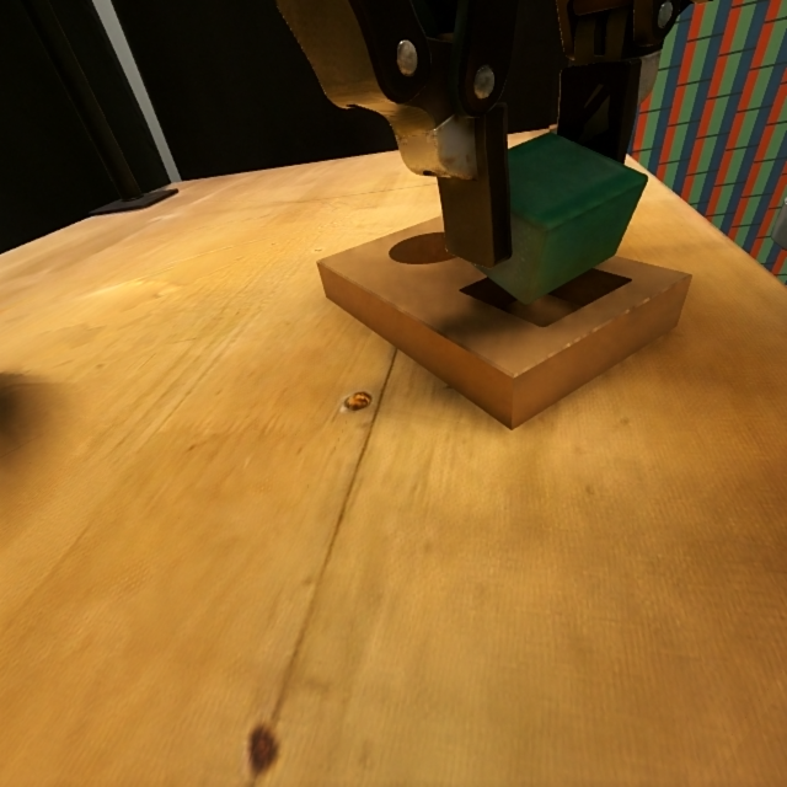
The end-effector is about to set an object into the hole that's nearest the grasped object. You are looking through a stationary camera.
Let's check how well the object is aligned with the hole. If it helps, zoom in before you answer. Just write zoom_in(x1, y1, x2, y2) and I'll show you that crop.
zoom_in(320, 80, 700, 460)
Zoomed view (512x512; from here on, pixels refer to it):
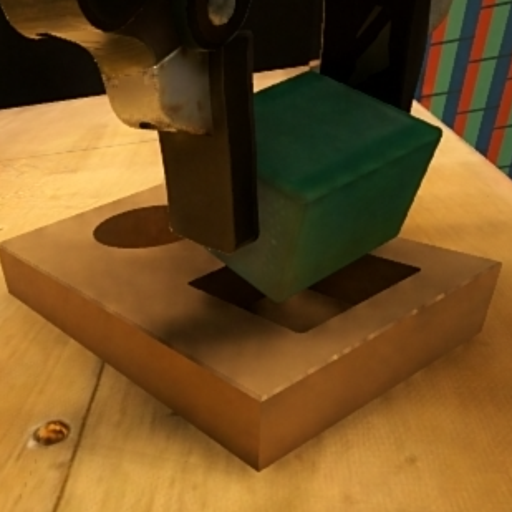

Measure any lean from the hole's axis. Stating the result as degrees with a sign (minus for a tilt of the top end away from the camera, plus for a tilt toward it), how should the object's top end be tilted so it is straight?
-14°

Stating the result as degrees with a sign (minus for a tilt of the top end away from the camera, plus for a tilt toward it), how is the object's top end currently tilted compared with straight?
+14°

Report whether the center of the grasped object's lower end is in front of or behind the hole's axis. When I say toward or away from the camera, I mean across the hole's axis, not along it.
Behind

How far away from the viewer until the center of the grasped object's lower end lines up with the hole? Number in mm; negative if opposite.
-1.6

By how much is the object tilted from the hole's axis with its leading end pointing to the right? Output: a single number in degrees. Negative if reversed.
-10

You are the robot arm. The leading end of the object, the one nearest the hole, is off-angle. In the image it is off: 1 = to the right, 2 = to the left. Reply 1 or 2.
2

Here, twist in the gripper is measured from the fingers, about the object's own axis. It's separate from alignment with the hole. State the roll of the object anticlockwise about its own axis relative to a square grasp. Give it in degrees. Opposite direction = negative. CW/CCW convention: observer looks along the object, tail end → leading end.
-1

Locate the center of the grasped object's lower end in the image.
(282, 232)

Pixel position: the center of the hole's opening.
(298, 276)

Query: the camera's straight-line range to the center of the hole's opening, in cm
15.3 cm

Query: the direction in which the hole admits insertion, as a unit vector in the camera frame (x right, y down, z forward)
[0.15, 0.77, 0.62]

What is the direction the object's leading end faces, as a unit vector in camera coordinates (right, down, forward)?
[0.05, 0.57, 0.82]

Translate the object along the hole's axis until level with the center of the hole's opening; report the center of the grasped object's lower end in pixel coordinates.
(279, 274)

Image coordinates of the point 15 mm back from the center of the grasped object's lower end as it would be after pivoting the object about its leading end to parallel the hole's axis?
(285, 167)

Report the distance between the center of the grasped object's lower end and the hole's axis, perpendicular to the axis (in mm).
4.9
